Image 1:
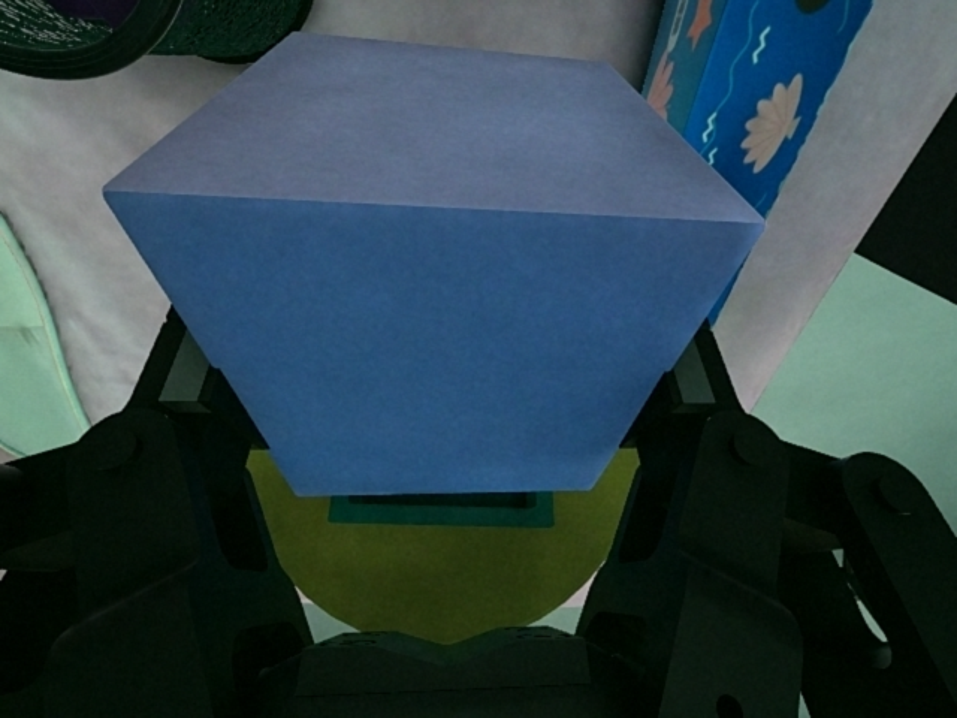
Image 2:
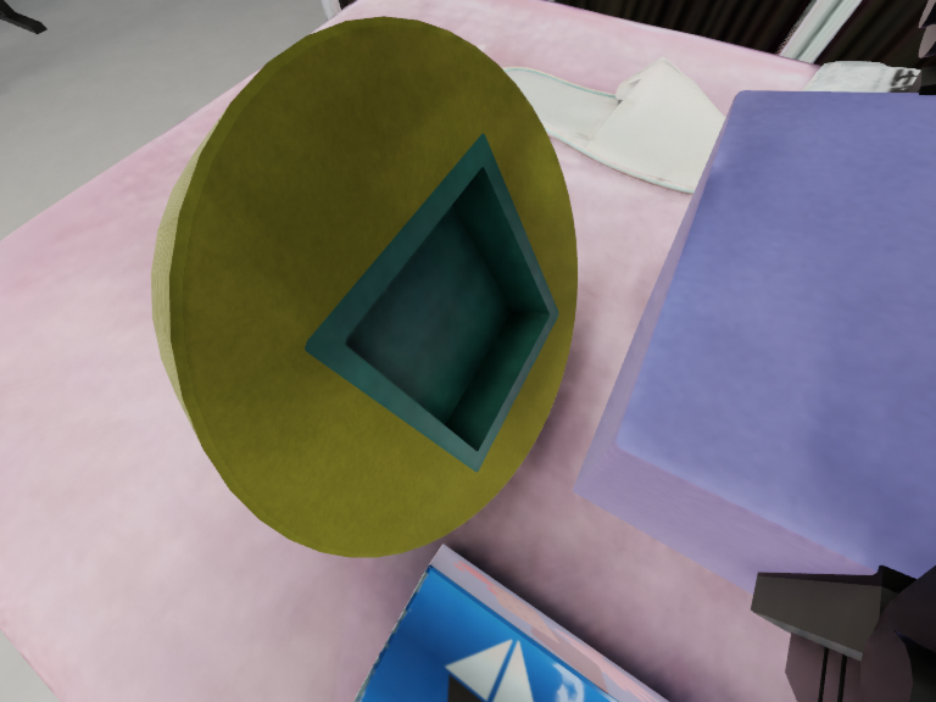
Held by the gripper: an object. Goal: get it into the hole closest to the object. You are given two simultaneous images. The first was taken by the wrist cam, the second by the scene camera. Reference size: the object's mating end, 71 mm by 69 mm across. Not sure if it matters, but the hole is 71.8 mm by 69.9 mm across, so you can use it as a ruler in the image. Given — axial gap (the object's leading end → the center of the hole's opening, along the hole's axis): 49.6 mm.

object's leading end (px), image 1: (447, 376)
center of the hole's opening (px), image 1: (447, 411)
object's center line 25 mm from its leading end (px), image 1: (446, 312)
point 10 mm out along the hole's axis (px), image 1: (447, 404)
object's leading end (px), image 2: (630, 342)
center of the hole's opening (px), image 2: (480, 324)
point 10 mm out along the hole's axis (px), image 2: (503, 328)
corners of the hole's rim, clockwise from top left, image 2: (483, 164), (550, 315), (477, 452), (342, 342)
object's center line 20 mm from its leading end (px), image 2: (730, 372)
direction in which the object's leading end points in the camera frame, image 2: [-0.85, -0.33, 0.41]
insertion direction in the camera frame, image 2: [-0.74, -0.17, 0.65]
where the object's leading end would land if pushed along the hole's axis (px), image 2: (474, 319)
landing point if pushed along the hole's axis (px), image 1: (449, 420)
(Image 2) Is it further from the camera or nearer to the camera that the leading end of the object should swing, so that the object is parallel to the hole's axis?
further
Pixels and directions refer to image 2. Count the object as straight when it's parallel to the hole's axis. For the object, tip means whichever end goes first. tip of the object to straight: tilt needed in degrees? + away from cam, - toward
+15°
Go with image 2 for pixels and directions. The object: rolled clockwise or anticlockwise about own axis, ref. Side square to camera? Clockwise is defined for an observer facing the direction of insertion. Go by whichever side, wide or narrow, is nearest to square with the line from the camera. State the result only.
clockwise
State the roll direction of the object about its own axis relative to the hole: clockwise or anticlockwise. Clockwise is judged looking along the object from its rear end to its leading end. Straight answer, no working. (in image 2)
anticlockwise
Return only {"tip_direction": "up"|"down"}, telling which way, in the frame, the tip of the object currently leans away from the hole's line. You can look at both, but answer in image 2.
{"tip_direction": "up"}
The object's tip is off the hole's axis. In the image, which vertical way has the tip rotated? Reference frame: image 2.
Up
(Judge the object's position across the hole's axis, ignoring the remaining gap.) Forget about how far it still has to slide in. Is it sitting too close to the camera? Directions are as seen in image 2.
Yes
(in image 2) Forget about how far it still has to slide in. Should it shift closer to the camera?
No
